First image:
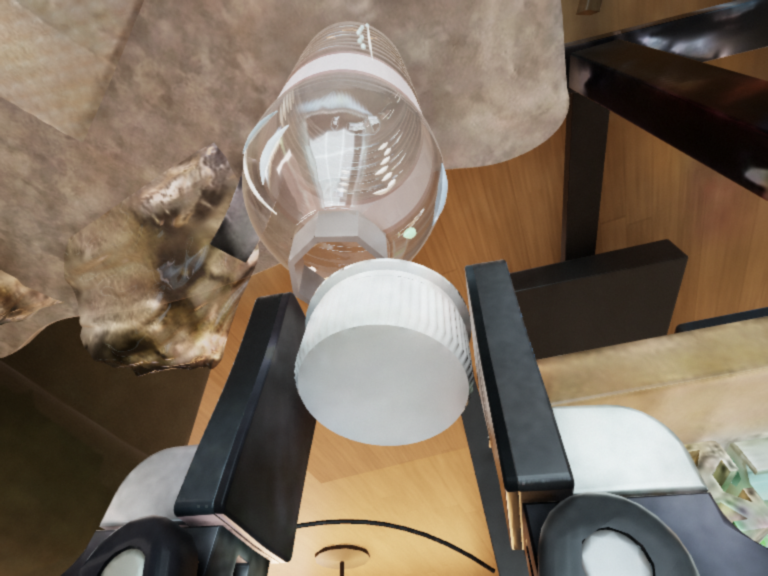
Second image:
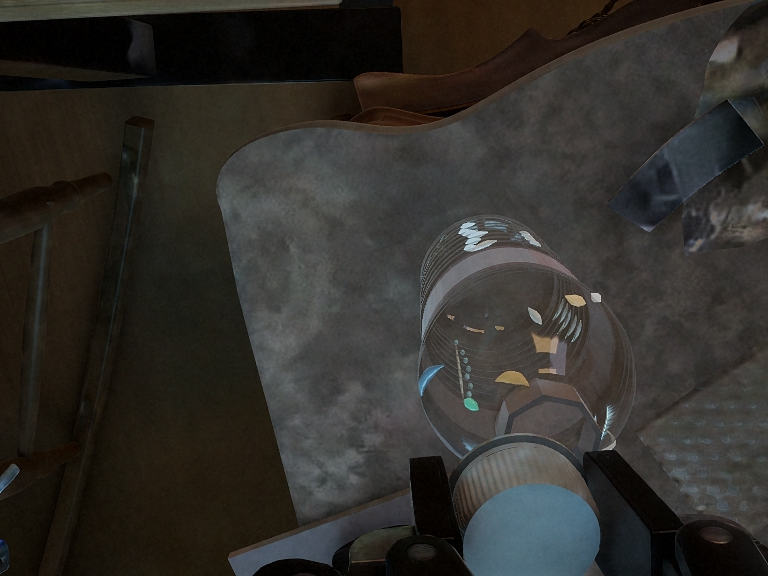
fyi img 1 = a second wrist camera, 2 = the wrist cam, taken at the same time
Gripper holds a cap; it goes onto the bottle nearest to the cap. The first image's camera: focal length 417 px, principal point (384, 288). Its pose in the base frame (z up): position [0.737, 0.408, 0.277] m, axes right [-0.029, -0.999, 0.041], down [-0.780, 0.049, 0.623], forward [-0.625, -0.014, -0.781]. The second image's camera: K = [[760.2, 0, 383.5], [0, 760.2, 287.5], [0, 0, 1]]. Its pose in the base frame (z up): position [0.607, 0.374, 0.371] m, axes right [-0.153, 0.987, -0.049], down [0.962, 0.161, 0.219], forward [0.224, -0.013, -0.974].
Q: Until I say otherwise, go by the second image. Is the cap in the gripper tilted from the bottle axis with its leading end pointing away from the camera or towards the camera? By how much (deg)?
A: Towards, 8°

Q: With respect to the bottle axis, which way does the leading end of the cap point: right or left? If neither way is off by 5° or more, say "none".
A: none

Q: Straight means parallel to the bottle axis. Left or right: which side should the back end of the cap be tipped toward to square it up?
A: Left

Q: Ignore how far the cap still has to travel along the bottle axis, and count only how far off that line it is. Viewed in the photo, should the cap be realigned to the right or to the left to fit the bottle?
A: Right

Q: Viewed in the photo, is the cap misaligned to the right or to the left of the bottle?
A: Left
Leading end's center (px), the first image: (387, 329)
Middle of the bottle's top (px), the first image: (339, 278)
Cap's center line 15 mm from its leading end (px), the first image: (382, 389)
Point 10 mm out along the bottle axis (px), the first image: (337, 306)
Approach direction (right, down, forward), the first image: [-0.04, -0.62, 0.78]
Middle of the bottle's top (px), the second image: (551, 442)
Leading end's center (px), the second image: (515, 495)
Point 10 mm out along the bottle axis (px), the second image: (558, 460)
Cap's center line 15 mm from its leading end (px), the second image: (531, 540)
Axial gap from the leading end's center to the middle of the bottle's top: 22 mm
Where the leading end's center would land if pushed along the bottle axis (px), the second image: (504, 451)
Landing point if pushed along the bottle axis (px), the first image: (383, 261)
